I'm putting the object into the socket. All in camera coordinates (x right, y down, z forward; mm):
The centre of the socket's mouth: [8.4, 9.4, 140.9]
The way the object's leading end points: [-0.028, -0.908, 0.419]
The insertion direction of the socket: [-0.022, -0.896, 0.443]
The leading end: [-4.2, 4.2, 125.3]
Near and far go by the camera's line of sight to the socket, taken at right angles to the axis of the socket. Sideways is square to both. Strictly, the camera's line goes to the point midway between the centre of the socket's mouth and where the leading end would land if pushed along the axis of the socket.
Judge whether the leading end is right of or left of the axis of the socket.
left
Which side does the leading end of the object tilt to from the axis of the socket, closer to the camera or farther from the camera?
closer
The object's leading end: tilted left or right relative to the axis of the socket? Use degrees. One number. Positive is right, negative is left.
0
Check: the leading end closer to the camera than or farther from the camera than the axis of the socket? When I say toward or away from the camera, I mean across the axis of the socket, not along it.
closer
